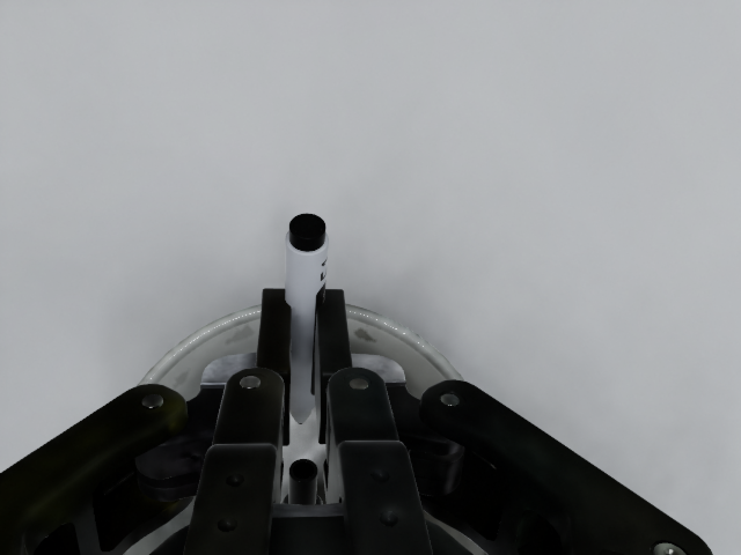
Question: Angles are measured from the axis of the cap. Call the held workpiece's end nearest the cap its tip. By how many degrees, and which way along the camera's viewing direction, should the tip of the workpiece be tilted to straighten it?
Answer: 12° toward the camera
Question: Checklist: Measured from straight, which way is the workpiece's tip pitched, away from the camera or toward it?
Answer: The tip is pitched 12° away from the camera.
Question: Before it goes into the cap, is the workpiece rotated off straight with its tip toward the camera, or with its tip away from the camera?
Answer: It's rotated with its tip away from the camera.
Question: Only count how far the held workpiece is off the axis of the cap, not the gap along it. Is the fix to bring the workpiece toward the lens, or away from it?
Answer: Away from the lens, 5.0 mm.
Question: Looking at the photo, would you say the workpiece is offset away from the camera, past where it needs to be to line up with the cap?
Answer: No
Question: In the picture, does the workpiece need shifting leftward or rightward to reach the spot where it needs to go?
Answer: It needs shifting rightward.
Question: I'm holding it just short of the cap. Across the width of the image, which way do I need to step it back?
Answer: To the right.
